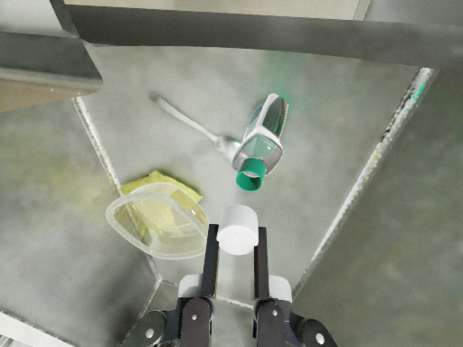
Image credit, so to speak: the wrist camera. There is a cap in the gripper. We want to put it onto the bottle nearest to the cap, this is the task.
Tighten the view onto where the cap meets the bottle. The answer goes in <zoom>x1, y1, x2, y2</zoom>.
<zoom>180, 140, 320, 280</zoom>
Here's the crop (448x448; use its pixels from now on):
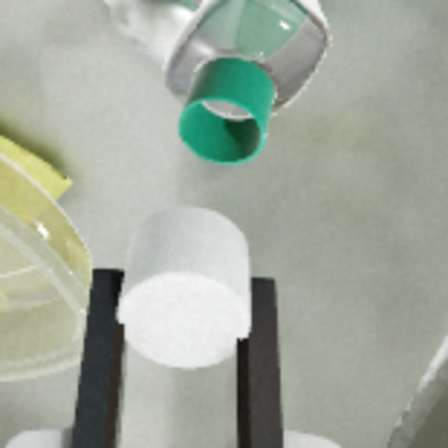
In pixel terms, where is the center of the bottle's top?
[221, 132]
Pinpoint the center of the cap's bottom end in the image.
[188, 253]
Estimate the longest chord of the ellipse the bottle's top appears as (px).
88 px
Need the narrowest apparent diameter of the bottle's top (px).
65 px
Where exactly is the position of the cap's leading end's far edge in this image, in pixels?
[178, 295]
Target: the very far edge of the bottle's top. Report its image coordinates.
[212, 163]
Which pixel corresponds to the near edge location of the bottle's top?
[230, 99]
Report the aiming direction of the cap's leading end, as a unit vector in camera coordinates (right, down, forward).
[0.09, -0.49, 0.87]
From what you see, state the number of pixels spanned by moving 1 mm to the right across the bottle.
4.4
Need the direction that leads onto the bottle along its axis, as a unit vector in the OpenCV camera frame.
[0.25, -0.62, 0.74]
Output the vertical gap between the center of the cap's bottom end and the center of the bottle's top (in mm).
31.4 mm
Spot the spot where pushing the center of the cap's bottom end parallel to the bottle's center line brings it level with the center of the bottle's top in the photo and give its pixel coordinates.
[218, 146]
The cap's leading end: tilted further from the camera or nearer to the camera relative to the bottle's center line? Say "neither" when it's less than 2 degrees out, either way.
Further
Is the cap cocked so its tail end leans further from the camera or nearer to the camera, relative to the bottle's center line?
Nearer
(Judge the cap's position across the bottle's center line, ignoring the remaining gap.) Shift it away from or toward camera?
Toward
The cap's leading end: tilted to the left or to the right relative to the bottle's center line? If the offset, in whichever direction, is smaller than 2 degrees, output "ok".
Left
